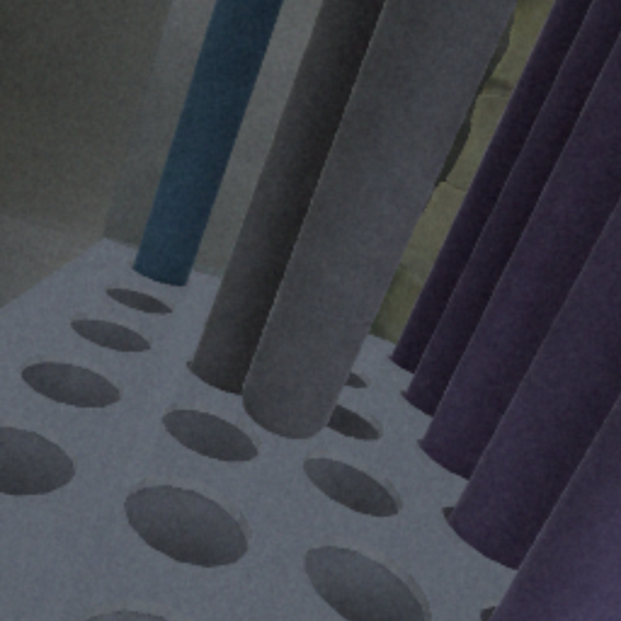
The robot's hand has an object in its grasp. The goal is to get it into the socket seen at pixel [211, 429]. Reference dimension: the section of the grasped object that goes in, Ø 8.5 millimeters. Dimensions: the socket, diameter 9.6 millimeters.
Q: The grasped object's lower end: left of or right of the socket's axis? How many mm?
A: 5.4 mm right
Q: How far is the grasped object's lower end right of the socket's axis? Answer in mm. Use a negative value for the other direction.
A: 5.4
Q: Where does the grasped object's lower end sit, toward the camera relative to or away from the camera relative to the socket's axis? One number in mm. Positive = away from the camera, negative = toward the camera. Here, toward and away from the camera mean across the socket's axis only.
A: 3.3
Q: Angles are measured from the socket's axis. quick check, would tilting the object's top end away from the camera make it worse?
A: no
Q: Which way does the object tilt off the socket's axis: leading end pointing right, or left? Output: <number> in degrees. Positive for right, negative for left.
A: 0.4
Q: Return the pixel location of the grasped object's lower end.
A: (280, 415)
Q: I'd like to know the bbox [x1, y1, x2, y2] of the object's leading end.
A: [237, 388, 323, 445]
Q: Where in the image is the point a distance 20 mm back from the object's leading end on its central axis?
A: (358, 223)
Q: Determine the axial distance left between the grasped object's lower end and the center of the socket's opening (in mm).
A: 2.4
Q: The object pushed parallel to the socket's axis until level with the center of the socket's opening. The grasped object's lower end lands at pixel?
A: (271, 436)
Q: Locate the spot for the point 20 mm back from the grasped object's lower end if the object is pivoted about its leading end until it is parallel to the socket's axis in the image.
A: (361, 218)
